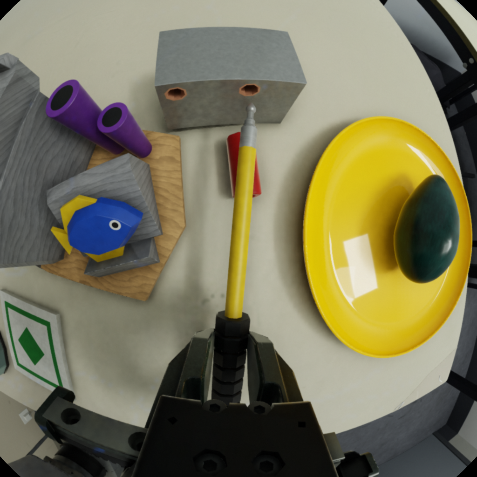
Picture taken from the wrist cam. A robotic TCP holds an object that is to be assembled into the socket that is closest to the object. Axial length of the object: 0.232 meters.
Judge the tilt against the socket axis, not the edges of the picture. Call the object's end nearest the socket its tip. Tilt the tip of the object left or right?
Left
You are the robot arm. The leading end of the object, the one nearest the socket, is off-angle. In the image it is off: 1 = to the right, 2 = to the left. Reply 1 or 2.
1
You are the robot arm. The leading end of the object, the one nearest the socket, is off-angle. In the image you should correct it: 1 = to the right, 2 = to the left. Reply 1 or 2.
2
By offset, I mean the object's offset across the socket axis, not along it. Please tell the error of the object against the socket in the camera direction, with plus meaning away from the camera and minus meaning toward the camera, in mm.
+2.5 mm
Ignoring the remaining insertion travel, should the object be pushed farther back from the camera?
No.
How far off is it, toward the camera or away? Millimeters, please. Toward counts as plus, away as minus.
-2.5 mm
